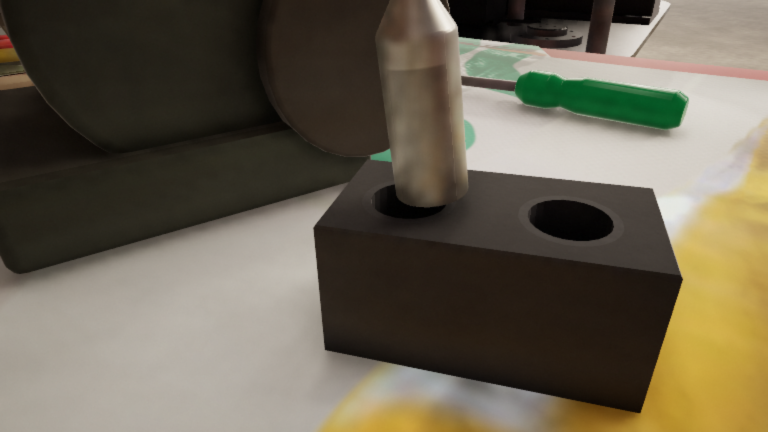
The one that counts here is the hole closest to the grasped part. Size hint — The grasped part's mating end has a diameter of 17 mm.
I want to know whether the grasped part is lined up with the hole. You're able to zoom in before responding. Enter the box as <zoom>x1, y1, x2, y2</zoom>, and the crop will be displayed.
<zoom>300, 0, 560, 260</zoom>
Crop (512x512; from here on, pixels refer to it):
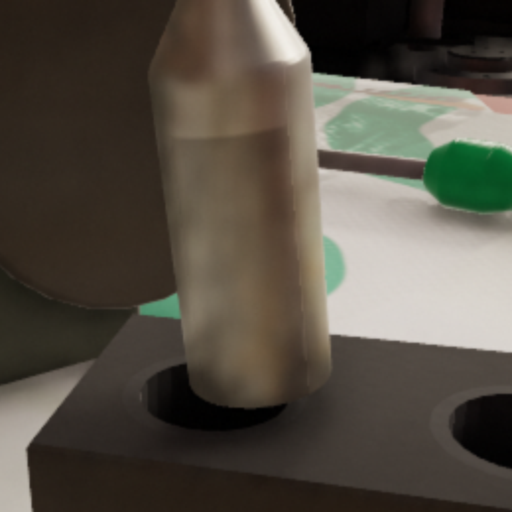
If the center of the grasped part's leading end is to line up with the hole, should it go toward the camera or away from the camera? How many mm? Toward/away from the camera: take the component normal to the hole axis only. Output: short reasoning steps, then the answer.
Bottom at (260, 377), hole at (214, 393)
Gap along the axis ≈ 2.9 mm
Pushed straight in, it lands at (259, 398)
Its miss has a component of 4.6 px toward the camera
Scale that way ≈ 3.86 px/mm
Offset = 4.6 / 3.86 = 1.2 mm
Answer: Away, 1.2 mm
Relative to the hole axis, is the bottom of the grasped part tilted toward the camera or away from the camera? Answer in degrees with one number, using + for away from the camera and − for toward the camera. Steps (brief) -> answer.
If it were straight, the grasped part would be seen about 63° from end-on
It's seen about 64° from end-on
Its tail end leans 64 - 63 = 1° away from the camera, so its bottom points toward the camera
Answer: -1
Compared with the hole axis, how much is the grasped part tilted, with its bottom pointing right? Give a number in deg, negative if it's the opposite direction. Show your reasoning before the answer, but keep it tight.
Bottom at (260, 377)
30 mm back along its center line: (233, 121)
If it were straight, that would be at (268, 120)
The difference has a component of 34.4 px left
At about 9.59 px/mm, that's 34.4 / 9.59 = 3.6 mm
Its tail end leans asin(3.6 / 30) = 7° that way, so its bottom points right
Answer: +7
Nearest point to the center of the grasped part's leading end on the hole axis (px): (214, 372)
